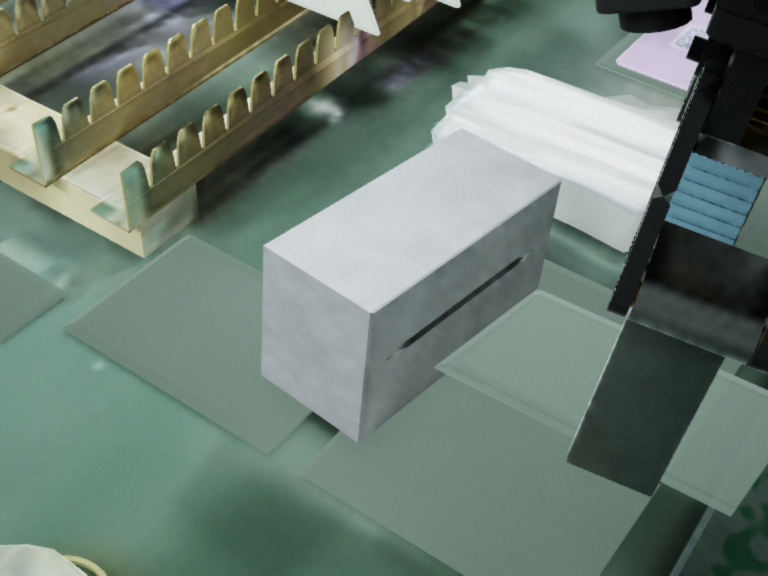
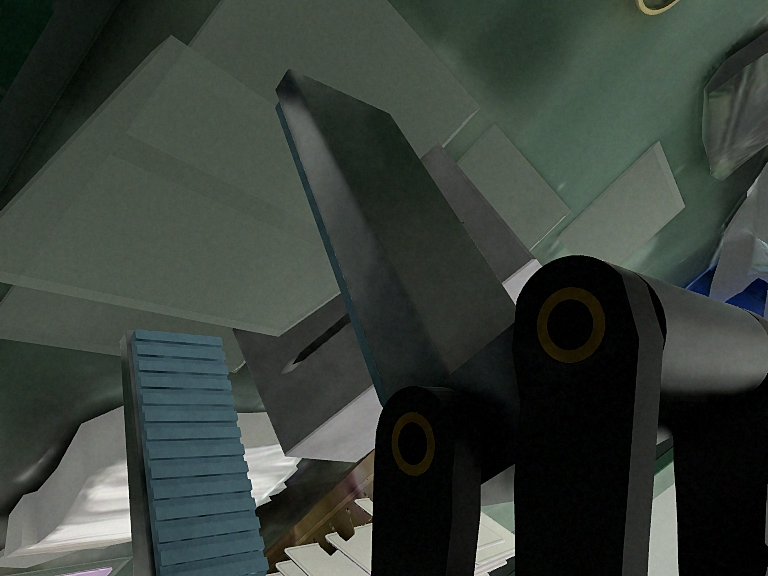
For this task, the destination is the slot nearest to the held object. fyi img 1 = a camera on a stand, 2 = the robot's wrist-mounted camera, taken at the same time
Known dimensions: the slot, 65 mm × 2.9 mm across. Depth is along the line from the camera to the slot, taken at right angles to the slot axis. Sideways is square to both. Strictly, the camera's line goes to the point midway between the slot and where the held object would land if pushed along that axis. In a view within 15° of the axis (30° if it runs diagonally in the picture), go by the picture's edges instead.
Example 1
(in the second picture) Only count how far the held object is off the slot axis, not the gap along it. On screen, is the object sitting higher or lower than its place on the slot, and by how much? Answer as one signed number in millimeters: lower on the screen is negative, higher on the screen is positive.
+3.5 mm
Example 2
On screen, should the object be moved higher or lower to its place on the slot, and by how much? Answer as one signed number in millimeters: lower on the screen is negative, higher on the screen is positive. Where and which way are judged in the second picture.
-3.5 mm
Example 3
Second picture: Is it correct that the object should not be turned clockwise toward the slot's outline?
Yes
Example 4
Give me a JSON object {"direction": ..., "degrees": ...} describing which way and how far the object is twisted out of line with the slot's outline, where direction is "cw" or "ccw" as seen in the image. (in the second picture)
{"direction": "cw", "degrees": 8}
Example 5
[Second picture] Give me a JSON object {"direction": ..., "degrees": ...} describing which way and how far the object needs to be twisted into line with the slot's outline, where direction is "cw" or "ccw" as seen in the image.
{"direction": "ccw", "degrees": 8}
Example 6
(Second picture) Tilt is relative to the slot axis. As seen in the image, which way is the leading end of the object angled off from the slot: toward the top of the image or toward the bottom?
top
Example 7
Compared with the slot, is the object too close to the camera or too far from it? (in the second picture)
Too close
